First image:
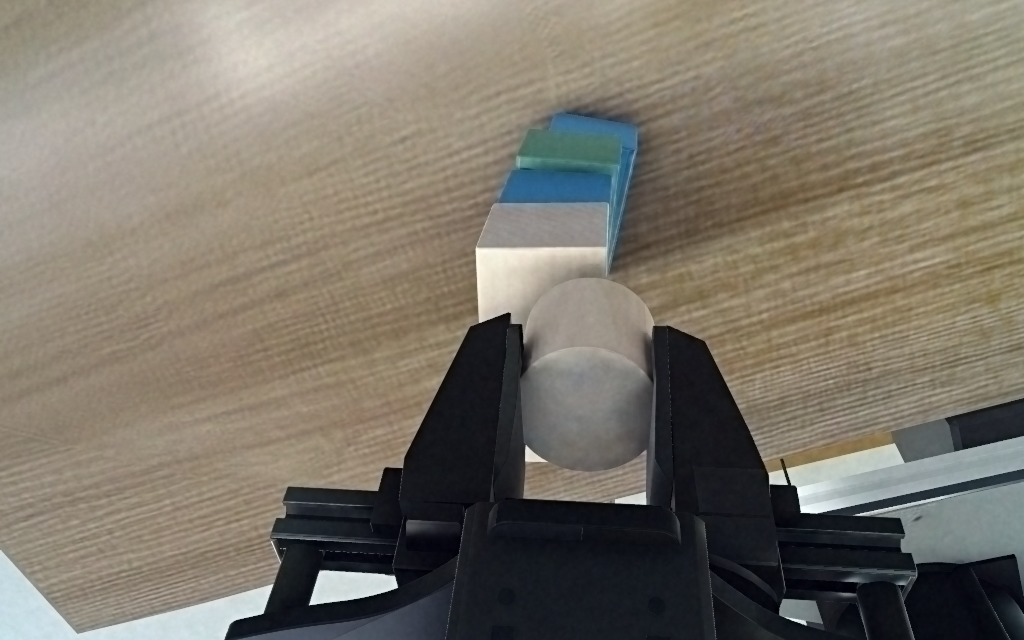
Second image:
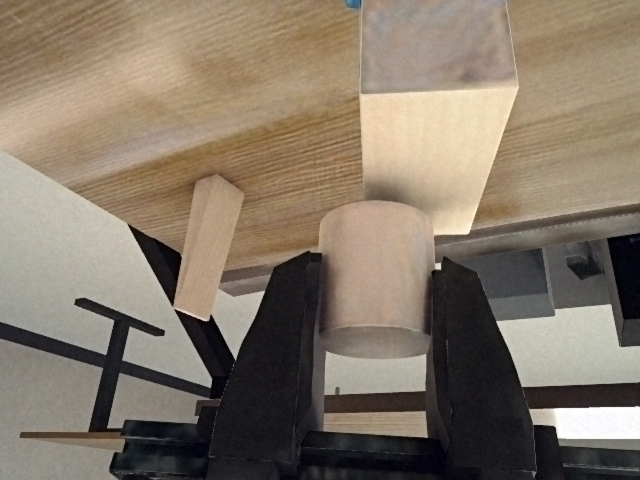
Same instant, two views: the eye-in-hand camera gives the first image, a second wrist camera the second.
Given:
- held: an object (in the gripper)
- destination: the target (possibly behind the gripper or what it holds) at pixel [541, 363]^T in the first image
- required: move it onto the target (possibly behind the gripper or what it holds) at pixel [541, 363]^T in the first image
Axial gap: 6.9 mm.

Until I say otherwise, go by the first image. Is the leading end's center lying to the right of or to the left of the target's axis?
Right
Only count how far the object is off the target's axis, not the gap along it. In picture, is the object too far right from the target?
Yes
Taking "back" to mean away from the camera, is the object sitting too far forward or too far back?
too far forward
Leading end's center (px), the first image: (590, 335)
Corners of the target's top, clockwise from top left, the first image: (474, 244), (608, 248), (599, 467), (484, 460)
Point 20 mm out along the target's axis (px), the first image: (533, 411)
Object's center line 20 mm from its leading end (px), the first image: (587, 384)
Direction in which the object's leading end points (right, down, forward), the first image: [0.12, -0.47, 0.87]
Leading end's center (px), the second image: (375, 228)
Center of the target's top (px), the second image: (425, 178)
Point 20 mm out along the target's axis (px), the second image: (427, 255)
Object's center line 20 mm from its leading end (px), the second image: (375, 303)
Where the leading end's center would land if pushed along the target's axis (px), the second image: (376, 204)
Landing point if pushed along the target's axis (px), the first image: (590, 320)
